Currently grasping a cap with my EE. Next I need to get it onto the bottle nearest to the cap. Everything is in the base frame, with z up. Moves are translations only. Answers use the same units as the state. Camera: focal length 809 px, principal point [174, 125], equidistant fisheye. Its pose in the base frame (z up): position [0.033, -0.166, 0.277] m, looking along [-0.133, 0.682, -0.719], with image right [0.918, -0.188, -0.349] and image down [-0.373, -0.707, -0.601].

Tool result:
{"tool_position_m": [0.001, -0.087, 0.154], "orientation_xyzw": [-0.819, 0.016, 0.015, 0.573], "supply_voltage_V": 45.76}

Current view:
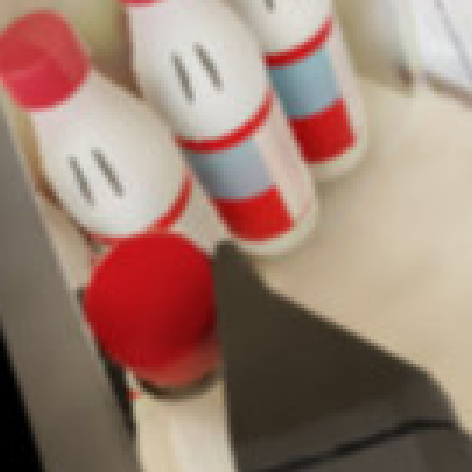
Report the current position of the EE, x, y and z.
[0.001, -0.087, 0.154]
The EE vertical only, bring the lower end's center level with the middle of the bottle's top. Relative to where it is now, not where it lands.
[0.000, 0.000, -0.003]
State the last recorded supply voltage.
45.76 V
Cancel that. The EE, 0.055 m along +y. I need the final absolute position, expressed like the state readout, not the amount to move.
[0.001, -0.032, 0.154]
